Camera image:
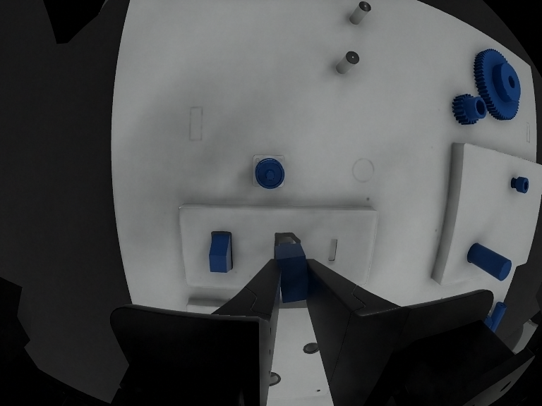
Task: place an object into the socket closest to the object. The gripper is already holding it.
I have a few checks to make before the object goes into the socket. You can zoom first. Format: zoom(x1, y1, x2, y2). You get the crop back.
zoom(240, 210, 350, 320)
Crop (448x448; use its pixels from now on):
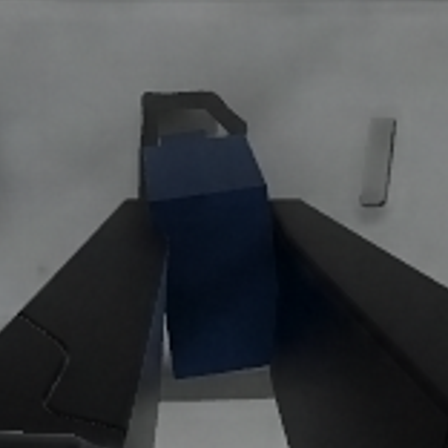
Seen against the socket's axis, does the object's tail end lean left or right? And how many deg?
0°
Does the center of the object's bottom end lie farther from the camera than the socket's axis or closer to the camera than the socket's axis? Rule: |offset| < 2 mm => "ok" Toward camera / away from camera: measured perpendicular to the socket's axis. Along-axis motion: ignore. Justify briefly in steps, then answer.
Leading end at x=196, y=192, socket at x=191, y=169
Gap along the axis ≈ 13.3 mm
Pushed straight in, it lands at x=186, y=153
Its miss has a component of 17.4 px closer to the camera
Scale that way ≈ 6.49 px/mm
Offset = 17.4 / 6.49 = 2.7 mm
Answer: closer
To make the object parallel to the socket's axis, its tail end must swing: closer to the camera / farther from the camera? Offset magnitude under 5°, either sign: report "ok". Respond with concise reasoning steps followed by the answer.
If it were straight, the object would be seen about 25° from end-on
It's seen about 22° from end-on
Its tail end leans 25 - 22 = 3° closer to the camera, so its leading end points farther from the camera
Answer: ok
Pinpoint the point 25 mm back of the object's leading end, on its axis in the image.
x=217, y=279
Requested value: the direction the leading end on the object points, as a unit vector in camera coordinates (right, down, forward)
[-0.02, -0.15, 0.99]
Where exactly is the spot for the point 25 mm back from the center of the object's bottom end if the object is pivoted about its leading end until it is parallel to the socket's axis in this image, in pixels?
x=220, y=290
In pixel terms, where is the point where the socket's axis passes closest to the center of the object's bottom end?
x=201, y=210
